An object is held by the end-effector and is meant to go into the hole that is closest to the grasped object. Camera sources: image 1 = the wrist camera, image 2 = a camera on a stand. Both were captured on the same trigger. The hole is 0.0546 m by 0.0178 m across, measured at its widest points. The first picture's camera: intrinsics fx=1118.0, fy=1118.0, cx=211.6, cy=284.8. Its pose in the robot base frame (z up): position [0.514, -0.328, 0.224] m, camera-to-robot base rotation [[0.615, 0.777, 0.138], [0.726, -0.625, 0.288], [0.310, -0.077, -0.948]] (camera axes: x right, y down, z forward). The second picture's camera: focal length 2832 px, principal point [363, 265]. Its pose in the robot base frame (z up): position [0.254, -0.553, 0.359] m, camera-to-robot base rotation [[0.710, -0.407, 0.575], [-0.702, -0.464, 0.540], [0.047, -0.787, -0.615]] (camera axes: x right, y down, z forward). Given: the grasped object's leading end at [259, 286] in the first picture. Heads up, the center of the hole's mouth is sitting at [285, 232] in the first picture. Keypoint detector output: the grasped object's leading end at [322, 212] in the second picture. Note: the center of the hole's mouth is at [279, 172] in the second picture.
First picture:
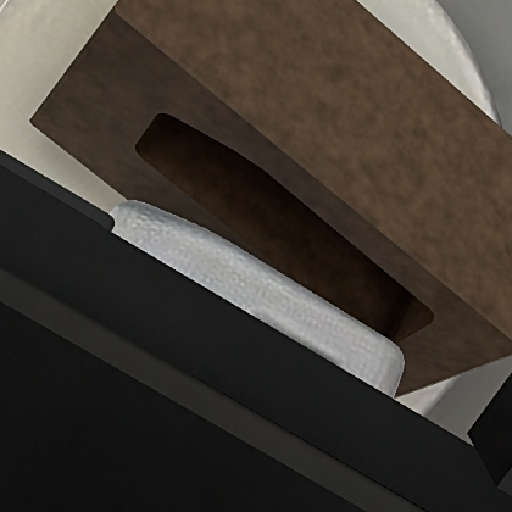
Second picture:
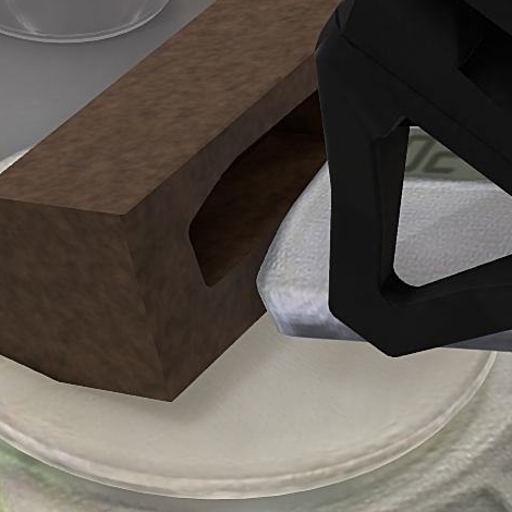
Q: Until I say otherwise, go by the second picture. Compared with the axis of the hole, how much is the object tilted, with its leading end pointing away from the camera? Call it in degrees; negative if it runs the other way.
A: -3
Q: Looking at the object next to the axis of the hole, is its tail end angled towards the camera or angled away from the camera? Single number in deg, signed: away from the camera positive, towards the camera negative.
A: 3
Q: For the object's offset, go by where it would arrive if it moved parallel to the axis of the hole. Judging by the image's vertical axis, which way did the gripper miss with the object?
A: Down
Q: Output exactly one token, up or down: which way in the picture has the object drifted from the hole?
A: down
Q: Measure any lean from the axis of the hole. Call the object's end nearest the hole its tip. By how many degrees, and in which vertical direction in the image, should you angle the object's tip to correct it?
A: 4° up
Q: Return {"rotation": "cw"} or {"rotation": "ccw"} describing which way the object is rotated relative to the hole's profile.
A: {"rotation": "ccw"}
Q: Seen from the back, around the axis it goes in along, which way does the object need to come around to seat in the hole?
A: Clockwise
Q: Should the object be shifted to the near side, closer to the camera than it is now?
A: Yes
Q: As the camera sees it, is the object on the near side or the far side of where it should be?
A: the far side
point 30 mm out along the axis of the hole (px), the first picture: [198, 383]
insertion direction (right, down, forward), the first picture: [0.45, -0.74, 0.50]
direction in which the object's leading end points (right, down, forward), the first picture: [0.37, -0.77, 0.51]
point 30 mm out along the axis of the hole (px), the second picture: [421, 190]
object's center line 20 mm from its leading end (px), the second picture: [419, 217]
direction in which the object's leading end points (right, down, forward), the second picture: [-0.86, -0.05, 0.50]
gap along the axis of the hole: 4.8 mm
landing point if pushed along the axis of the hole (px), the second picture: [300, 209]
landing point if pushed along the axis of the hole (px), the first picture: [271, 264]
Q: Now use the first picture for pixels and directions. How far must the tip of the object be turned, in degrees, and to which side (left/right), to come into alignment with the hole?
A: 5 degrees, right
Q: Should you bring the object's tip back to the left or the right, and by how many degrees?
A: The right, 5°
